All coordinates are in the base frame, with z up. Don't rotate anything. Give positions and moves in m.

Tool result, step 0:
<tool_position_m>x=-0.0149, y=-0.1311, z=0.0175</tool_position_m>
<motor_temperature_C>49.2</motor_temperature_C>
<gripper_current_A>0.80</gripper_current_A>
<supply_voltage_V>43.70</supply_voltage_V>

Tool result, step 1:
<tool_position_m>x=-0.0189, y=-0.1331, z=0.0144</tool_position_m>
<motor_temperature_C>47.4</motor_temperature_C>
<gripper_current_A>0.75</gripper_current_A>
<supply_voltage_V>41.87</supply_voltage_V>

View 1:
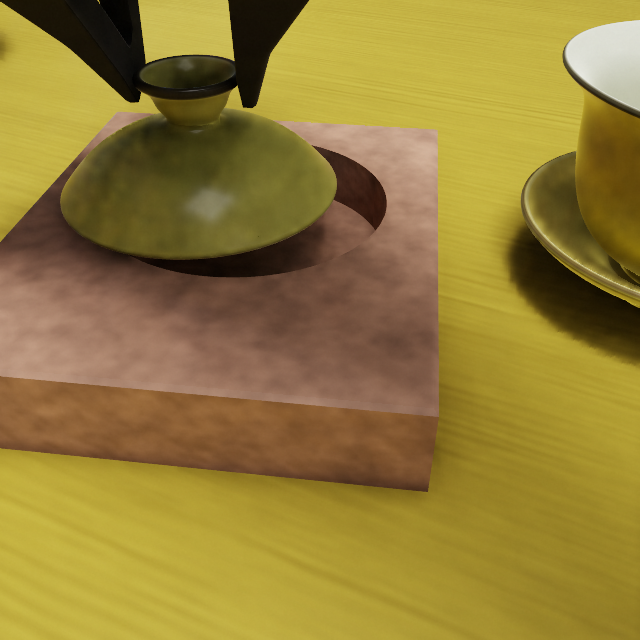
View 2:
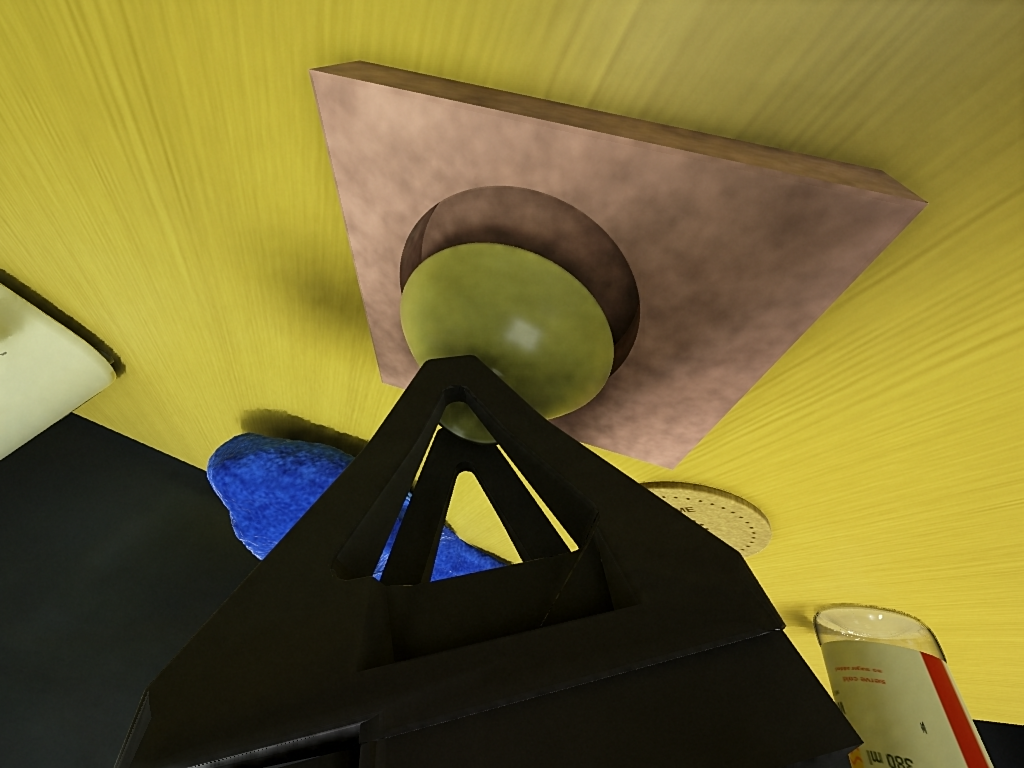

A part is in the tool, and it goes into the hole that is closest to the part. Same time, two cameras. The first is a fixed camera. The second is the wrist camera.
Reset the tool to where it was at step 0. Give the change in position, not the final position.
x=0.0040, y=0.0020, z=0.0031
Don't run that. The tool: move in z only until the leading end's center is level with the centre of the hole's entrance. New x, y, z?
x=-0.0189, y=-0.1331, z=0.0133
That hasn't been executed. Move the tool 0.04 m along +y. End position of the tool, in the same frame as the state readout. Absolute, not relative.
x=-0.0189, y=-0.0931, z=0.0144
